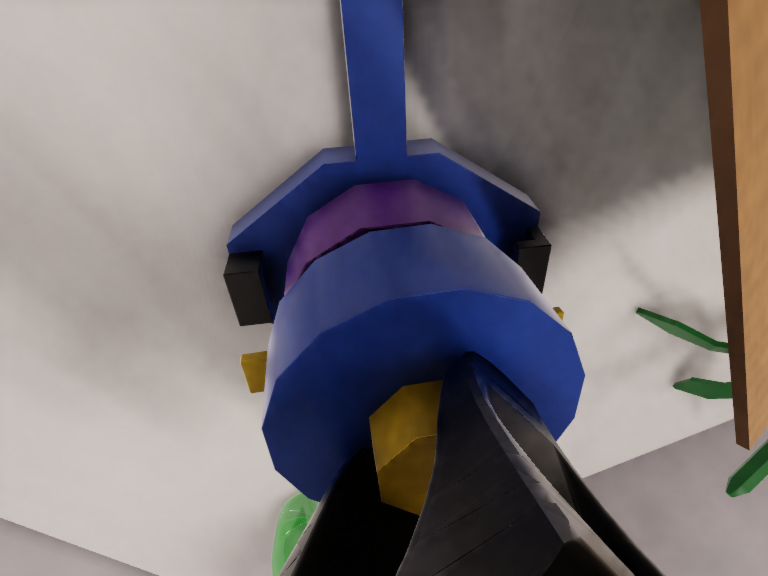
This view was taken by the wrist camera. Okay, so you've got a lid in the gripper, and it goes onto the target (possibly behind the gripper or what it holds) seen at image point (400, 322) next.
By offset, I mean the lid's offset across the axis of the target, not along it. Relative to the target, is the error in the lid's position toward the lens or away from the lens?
Away from the lens

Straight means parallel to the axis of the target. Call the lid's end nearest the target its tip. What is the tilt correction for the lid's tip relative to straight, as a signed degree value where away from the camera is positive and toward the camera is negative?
-3°

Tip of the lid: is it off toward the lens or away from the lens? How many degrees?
Away from the lens, 3°

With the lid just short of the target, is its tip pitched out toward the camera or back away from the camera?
Back away from the camera

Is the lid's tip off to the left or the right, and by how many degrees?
The left, 3°
